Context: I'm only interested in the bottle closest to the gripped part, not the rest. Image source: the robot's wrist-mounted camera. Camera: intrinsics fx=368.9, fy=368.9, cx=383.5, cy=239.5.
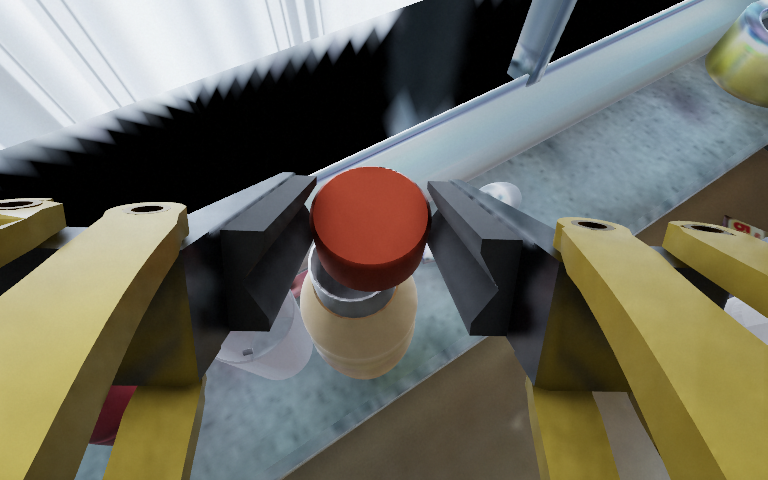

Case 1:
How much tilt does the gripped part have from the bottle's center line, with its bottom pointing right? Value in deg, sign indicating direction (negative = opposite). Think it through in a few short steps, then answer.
Bottom at (370, 240)
20 mm back along its center line: (370, 212)
If it were straight, that would be at (369, 211)
The difference has a component of 1.2 px right
At about 3.09 px/mm, that's 1.2 / 3.09 = 0.4 mm
Its rear end leans asin(0.4 / 20) = 1° that way, so its bottom points left
Final answer: -1

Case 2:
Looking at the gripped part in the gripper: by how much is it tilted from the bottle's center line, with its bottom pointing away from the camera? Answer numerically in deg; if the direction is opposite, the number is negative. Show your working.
If it were straight, the gripped part would be seen about 28° from end-on
It's seen about 28° from end-on
Its rear end leans 28 - 28 = 0°
Final answer: 0

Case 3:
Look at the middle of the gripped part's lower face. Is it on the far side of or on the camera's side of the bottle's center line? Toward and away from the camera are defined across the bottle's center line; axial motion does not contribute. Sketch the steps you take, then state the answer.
Bottom at (370, 240), bottle at (353, 260)
Gap along the axis ≈ 12.1 mm
Pushed straight on, it lands at (371, 254)
Its miss has a component of 3.9 px away from the camera
Scale that way ≈ 2.26 px/mm
Offset = 3.9 / 2.26 = 1.7 mm
Final answer: far side
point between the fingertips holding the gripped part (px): (371, 206)
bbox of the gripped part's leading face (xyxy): [316, 196, 424, 291]
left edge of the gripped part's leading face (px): (316, 244)
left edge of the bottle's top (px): (307, 264)
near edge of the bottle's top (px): (356, 304)
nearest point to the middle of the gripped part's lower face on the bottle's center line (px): (351, 246)
